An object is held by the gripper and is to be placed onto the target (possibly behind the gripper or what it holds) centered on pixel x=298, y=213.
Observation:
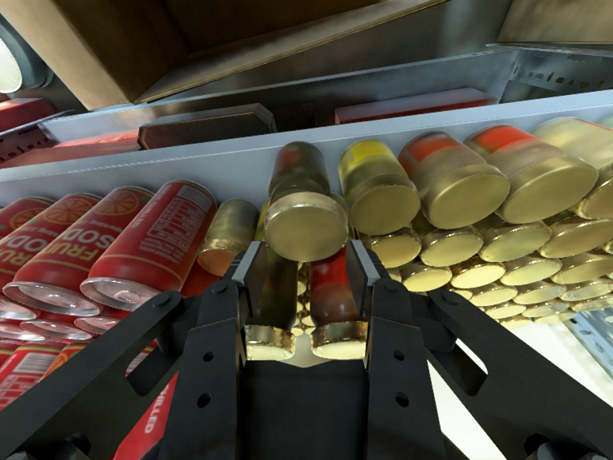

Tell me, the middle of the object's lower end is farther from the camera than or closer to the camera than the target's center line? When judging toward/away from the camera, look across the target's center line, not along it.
Closer
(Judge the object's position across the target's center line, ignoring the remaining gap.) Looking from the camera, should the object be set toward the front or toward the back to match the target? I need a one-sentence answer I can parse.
It should be set toward the back.
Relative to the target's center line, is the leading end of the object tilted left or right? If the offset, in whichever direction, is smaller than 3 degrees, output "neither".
neither
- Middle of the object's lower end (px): (305,225)
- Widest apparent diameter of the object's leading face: 83 px
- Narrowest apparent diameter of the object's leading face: 60 px
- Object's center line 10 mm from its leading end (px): (306,237)
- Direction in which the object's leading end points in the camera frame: [-0.01, -0.72, 0.70]
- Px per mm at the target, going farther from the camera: 1.0
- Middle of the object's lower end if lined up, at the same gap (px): (297,236)
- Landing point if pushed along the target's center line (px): (305,203)
